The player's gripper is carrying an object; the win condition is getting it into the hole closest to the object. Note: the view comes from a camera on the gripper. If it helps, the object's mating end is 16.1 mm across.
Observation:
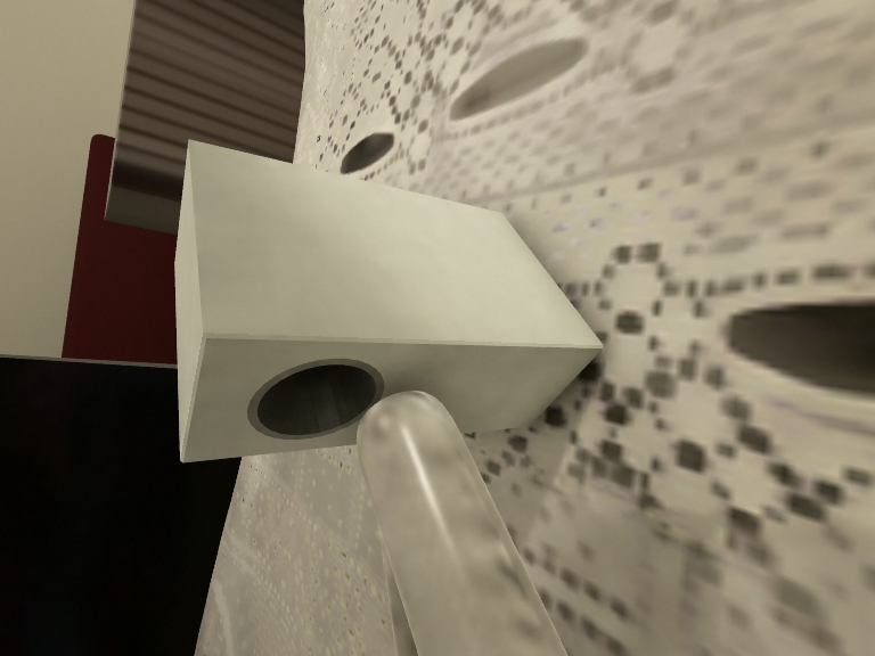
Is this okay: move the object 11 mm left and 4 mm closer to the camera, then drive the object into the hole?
Yes. It's already straight, so go ahead.
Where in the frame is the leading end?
(395, 409)
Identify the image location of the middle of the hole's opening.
(319, 402)
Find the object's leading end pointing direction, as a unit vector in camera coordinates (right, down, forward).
[-0.38, -0.73, 0.57]
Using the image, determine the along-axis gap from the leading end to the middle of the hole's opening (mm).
3 mm
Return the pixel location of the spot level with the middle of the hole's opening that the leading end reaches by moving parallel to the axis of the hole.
(389, 392)
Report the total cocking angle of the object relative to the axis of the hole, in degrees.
1.7 deg
